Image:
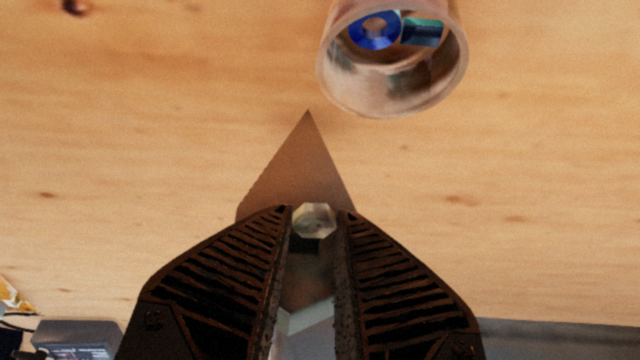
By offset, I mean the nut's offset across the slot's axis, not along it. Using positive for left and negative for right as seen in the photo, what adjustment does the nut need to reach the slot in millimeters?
+4.5 mm
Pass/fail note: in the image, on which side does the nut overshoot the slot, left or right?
Right
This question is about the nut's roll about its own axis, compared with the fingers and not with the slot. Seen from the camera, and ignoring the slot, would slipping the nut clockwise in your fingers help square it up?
Yes
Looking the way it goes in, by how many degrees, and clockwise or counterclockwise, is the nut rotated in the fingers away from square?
It's rotated 5.8° counterclockwise away from square.
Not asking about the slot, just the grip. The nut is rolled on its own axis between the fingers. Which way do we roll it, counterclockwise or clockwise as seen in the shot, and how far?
Clockwise, 5.8°
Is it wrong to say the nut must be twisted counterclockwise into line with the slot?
Yes
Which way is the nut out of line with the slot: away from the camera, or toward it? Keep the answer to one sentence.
It is out of line away from the camera.
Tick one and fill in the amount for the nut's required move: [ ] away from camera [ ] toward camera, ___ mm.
Toward camera, 1.8 mm
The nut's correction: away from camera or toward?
Toward the camera.
